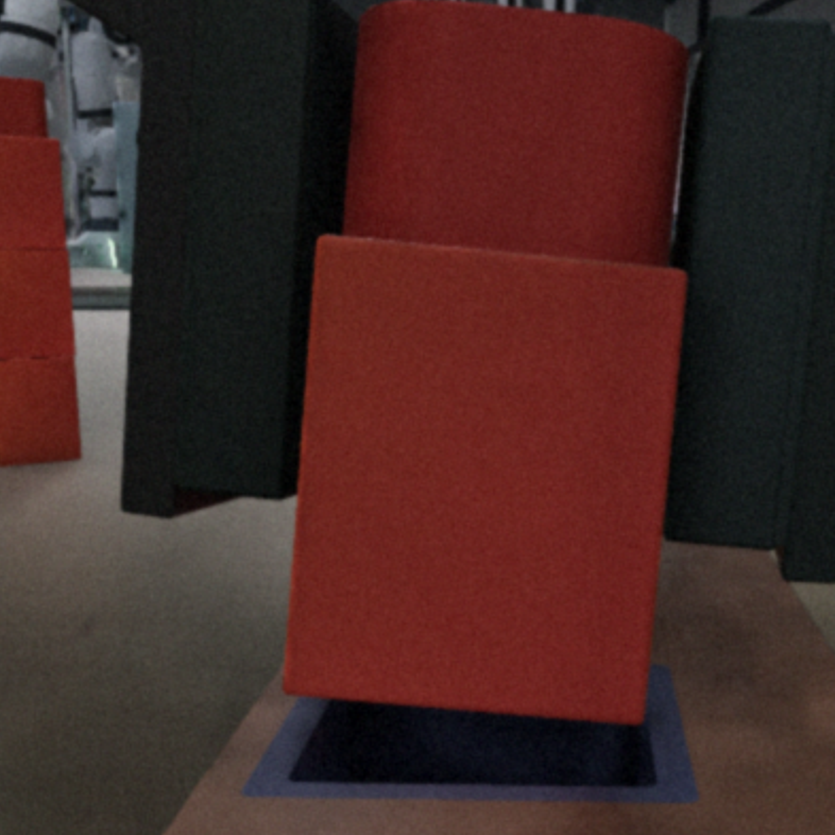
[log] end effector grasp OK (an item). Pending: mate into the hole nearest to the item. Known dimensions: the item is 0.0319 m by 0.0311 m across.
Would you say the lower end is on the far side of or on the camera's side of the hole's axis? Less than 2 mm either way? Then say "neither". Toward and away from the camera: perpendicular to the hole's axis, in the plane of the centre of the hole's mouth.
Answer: neither

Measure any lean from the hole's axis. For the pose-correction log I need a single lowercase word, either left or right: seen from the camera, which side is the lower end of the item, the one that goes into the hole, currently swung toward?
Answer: left

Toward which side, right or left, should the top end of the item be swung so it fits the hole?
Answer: left

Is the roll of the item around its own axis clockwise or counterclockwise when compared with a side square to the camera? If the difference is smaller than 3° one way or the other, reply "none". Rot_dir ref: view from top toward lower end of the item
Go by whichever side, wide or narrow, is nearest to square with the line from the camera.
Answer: none

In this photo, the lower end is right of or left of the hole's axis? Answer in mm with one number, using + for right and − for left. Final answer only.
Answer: -1.3

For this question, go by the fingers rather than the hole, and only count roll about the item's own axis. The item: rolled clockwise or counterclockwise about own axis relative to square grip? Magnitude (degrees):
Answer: counterclockwise, 7°

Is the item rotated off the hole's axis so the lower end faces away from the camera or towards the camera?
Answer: towards

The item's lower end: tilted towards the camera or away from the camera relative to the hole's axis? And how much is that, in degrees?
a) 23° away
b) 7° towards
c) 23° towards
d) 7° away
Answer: b
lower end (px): x=470, y=675
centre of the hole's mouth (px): x=483, y=721
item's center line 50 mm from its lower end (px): x=516, y=147
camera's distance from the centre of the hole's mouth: 13.7 cm
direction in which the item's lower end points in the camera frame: [-0.09, 0.99, 0.10]
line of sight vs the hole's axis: 71°
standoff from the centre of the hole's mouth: 5.0 mm
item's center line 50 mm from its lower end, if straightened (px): x=468, y=135
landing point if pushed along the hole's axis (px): x=470, y=724
